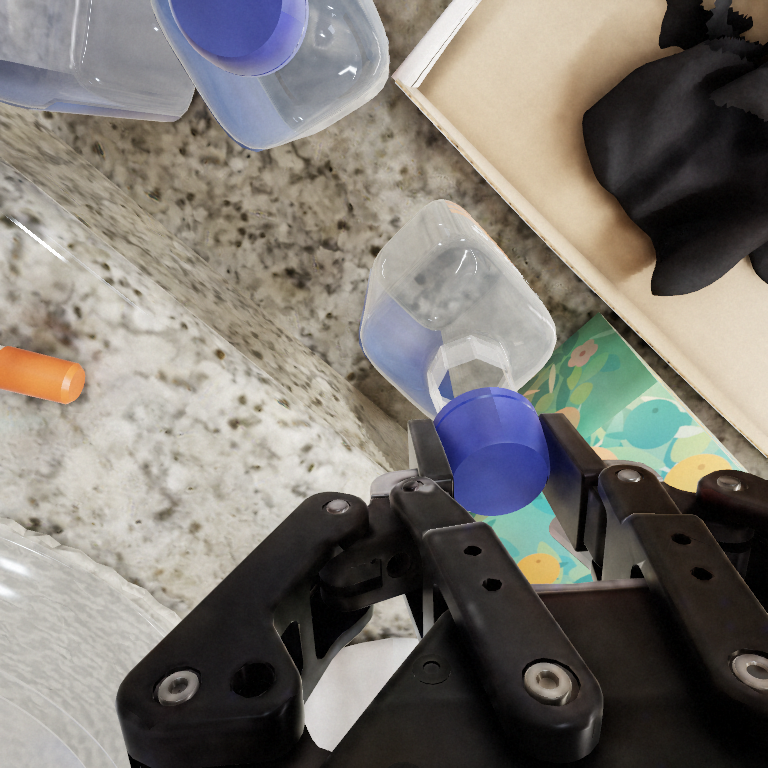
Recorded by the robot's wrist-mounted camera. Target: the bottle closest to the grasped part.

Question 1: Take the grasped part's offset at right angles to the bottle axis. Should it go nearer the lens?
Yes

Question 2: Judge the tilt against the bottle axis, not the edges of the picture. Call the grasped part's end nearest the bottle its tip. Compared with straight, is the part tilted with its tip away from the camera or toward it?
It's tilted with its tip toward the camera.

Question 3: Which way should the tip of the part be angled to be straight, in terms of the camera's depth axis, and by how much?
Away from the camera, 10°
